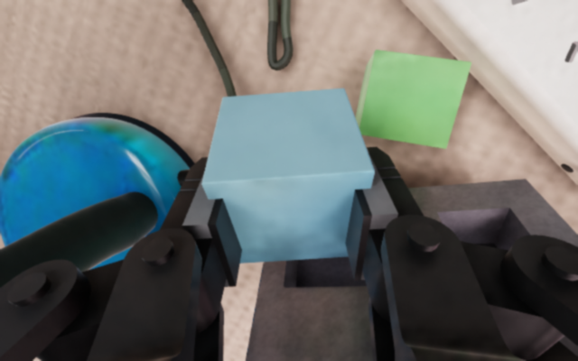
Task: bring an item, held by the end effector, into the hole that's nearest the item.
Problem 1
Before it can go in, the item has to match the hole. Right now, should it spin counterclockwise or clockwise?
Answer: clockwise
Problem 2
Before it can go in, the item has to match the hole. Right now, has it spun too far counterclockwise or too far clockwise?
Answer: counterclockwise
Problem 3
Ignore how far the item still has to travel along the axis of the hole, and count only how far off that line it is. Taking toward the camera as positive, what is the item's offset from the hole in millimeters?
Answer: 2 mm
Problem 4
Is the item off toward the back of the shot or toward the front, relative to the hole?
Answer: Toward the front
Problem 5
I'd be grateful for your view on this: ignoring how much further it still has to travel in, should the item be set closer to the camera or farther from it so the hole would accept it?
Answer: farther
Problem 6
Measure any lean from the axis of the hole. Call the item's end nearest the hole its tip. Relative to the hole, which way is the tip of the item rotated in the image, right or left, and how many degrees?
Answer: Left, 6.8 degrees
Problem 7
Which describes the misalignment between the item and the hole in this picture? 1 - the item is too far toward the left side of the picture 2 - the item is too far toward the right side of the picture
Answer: 1
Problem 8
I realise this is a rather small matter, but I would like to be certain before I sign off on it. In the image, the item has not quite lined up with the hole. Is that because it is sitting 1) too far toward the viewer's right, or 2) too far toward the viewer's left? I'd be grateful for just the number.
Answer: 2
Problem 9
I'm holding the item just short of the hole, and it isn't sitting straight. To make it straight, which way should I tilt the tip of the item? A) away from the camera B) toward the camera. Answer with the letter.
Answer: B
